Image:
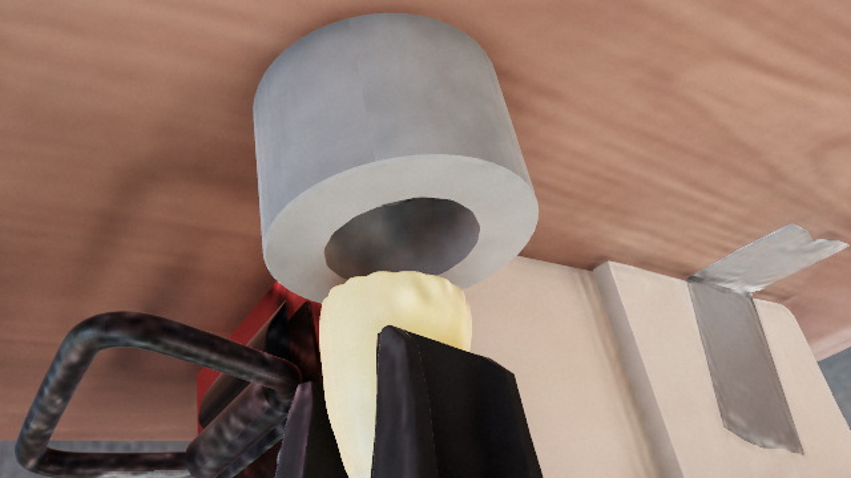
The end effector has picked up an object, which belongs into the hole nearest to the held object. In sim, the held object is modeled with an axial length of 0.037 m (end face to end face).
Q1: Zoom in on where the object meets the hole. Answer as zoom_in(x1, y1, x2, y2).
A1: zoom_in(210, 70, 560, 420)
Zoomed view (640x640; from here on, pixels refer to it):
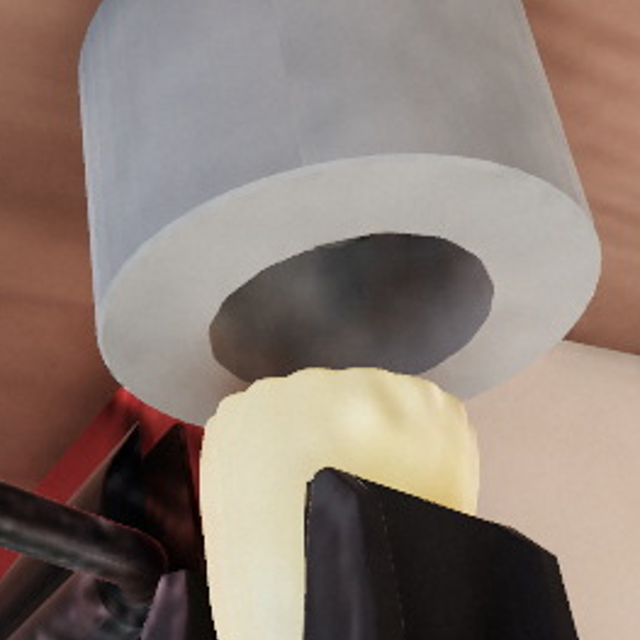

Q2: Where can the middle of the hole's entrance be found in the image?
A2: (355, 320)

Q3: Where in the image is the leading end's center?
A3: (344, 430)

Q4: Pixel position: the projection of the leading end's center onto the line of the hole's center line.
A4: (369, 389)

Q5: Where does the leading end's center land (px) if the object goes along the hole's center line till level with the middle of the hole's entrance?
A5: (332, 364)

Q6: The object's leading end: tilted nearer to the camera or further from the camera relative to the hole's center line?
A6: further

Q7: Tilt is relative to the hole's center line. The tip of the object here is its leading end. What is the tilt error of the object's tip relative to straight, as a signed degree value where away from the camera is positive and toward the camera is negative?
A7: +2°

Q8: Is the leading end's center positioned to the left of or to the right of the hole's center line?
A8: left

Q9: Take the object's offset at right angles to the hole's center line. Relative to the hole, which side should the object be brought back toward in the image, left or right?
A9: Right

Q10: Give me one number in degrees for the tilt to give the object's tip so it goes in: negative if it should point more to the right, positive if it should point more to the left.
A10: +11°

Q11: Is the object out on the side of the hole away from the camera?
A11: Yes

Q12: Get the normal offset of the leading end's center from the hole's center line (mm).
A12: 9.5 mm
